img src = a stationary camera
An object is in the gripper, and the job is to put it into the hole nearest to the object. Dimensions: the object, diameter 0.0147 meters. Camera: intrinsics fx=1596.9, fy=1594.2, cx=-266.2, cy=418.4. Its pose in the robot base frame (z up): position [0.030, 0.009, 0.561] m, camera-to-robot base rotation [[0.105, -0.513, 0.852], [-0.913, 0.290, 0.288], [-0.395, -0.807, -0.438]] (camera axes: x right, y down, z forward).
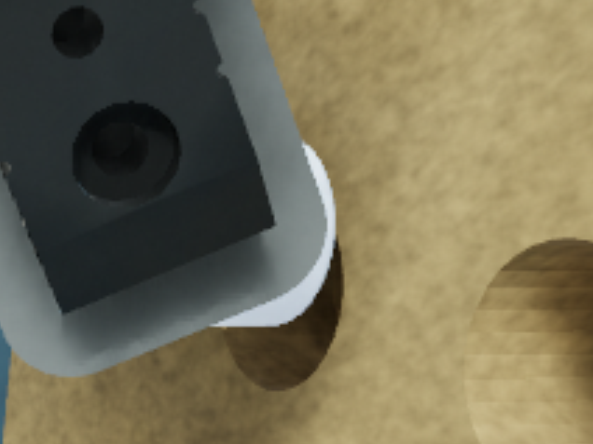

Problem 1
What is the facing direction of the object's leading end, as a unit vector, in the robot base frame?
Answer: [0.34, -0.81, -0.48]
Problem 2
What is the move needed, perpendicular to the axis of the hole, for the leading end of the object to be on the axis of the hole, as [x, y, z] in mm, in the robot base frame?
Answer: [0.7, 3.0, -4.5]
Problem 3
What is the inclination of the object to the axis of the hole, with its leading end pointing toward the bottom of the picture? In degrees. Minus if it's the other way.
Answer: 0
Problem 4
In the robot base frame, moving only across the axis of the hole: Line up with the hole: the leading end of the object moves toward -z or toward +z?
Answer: -z
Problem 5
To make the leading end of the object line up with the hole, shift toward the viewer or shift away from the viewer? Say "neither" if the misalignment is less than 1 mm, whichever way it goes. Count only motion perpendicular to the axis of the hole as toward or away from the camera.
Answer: Away
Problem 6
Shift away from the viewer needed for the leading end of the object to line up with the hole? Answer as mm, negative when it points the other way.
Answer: 3.1
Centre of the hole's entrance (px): [276, 287]
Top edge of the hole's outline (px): [280, 183]
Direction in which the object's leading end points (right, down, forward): [0.96, -0.03, 0.27]
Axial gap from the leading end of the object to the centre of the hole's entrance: 2.1 mm
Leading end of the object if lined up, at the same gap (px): [253, 287]
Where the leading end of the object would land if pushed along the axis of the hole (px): [303, 230]
